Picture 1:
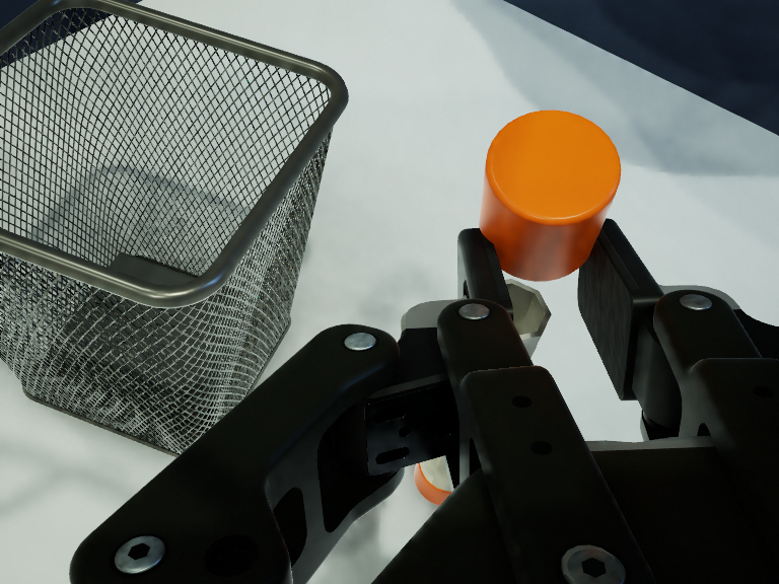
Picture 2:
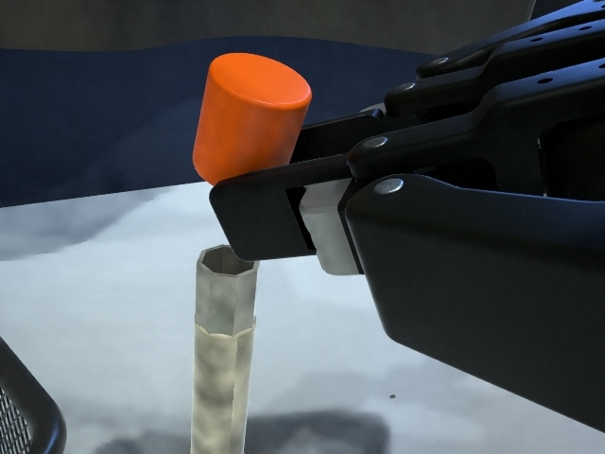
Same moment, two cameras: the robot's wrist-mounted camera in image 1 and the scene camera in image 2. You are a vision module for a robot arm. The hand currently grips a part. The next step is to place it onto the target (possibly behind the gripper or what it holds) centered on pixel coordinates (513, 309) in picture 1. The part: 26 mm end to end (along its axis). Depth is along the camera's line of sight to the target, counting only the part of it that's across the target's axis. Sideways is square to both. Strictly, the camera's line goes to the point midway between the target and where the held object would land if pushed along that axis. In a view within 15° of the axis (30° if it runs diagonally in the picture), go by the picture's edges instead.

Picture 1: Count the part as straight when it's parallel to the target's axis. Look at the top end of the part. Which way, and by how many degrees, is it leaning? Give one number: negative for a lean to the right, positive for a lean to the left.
+3°

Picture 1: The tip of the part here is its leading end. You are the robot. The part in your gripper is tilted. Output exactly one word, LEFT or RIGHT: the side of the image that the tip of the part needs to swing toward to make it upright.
LEFT

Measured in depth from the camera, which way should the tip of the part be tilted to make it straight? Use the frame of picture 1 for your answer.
Toward the camera

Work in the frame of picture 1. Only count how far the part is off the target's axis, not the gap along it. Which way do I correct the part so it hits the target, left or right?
right

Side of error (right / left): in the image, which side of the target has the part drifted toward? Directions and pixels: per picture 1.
Left

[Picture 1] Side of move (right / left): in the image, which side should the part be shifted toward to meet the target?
Right

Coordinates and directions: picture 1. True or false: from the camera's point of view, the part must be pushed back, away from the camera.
True

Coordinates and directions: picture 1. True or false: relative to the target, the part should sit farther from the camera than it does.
True

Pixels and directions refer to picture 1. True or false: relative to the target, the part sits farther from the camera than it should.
False
